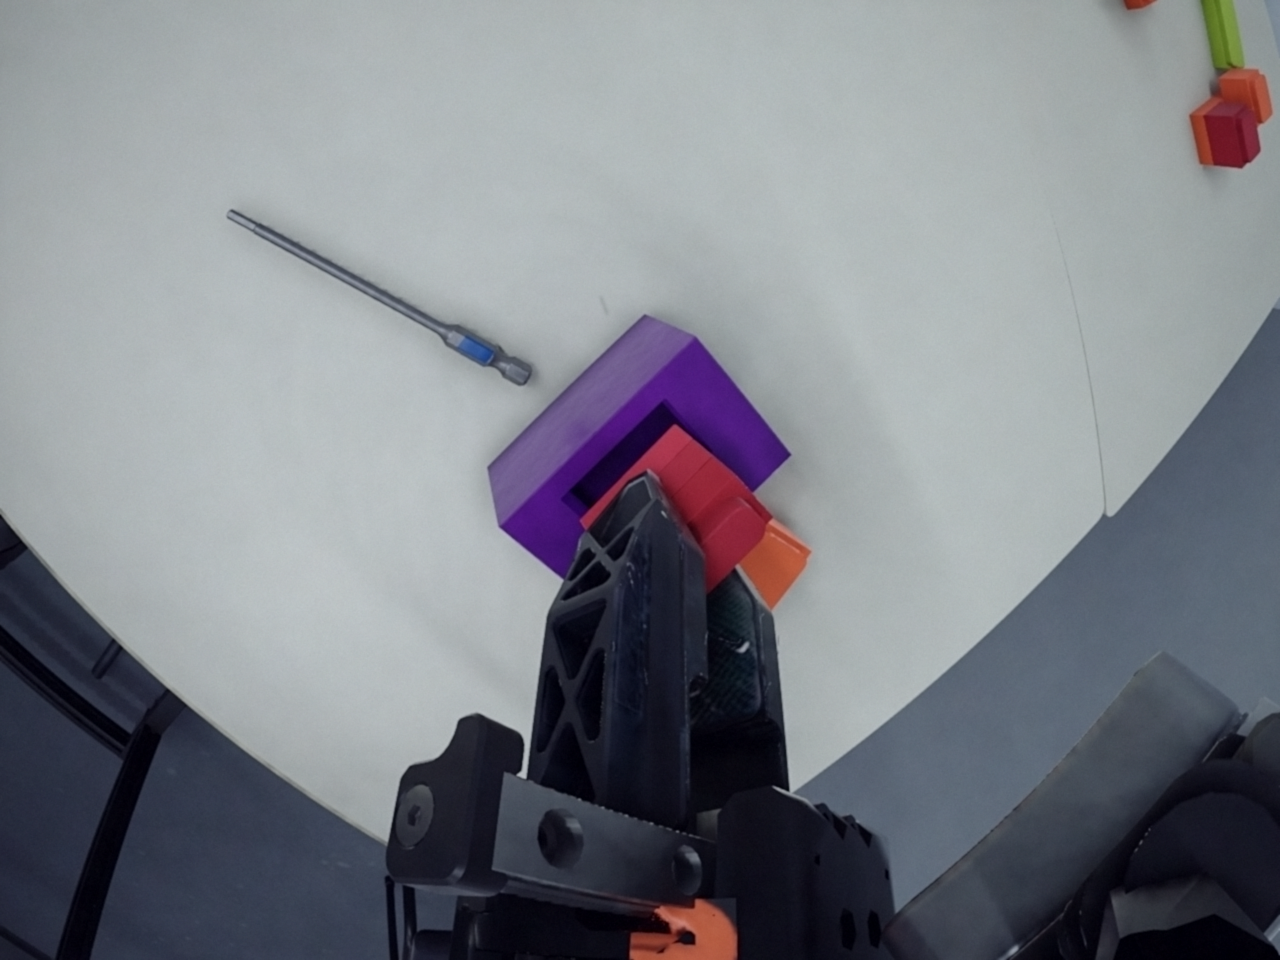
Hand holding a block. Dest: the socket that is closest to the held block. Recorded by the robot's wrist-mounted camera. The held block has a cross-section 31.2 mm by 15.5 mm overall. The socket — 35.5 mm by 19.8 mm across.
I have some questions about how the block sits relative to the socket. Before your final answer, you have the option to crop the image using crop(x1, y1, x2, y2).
crop(520, 300, 830, 610)
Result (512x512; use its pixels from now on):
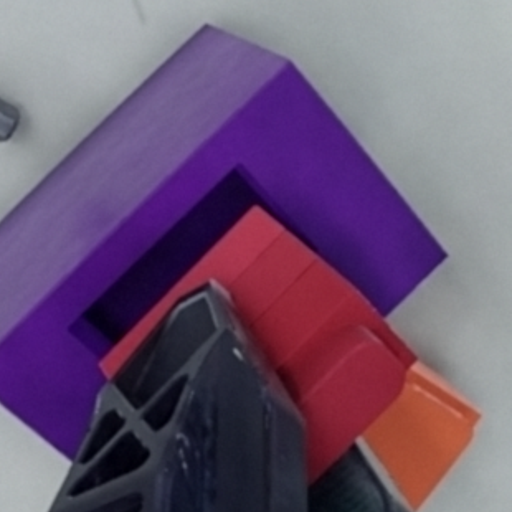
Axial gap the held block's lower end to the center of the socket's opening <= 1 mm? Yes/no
no
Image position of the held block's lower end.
(210, 315)
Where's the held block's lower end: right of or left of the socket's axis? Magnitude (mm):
left, 0.5 mm
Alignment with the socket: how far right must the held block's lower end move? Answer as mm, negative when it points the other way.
0.5
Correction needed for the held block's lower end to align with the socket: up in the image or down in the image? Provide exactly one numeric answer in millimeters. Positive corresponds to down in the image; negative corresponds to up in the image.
-0.6
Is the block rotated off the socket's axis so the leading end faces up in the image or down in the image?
up
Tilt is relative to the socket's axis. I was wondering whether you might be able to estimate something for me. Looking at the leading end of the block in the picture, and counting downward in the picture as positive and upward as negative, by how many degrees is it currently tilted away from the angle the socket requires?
-4°
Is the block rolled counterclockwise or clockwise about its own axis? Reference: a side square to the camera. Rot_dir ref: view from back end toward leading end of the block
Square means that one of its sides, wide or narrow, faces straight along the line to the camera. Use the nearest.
counterclockwise
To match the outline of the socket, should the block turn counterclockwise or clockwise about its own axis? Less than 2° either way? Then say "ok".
ok
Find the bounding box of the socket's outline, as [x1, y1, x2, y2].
[65, 161, 318, 406]
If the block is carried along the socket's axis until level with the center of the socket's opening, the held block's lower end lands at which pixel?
(192, 292)
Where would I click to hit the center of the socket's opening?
(195, 288)
